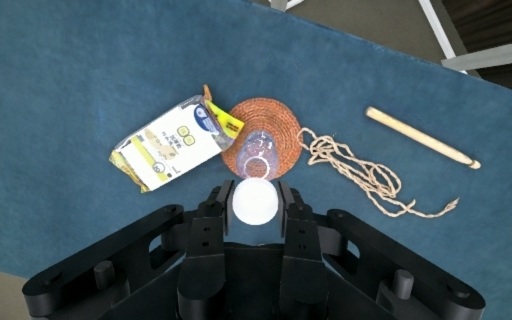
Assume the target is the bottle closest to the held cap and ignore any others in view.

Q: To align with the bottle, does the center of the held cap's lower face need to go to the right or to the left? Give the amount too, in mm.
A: Left, 2.0 mm
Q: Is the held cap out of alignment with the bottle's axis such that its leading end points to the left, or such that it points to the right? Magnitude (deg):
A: Left, 2 degrees
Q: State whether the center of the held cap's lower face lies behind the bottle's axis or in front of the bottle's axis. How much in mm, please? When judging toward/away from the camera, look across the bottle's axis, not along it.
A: In front, 10.1 mm
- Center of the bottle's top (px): (256, 168)
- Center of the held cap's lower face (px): (255, 198)
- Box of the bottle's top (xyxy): [243, 155, 269, 181]
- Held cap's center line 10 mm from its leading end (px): (255, 204)
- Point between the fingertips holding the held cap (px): (255, 196)
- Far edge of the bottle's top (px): (255, 181)
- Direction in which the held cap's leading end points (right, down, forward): [0.01, -0.26, 0.97]
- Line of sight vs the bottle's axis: 18 degrees
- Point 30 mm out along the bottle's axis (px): (255, 177)
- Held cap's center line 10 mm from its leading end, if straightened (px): (254, 204)
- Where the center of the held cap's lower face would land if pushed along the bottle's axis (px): (259, 160)
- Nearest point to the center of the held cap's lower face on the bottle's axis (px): (251, 210)
